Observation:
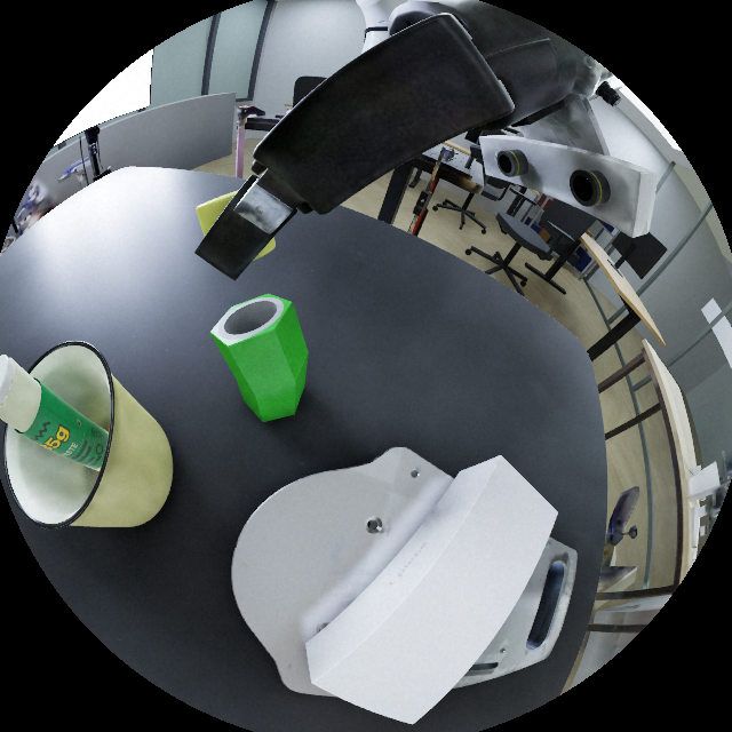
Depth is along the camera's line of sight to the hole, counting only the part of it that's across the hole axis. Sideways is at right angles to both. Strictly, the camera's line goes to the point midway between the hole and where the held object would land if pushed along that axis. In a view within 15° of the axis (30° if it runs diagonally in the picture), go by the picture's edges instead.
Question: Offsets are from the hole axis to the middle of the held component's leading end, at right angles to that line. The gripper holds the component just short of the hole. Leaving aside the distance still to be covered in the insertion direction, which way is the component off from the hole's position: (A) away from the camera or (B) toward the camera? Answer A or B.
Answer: B
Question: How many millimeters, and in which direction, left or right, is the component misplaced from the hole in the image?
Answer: 8.3 mm, right
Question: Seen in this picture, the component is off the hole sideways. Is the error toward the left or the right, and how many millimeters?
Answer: Toward the right, 8.3 mm
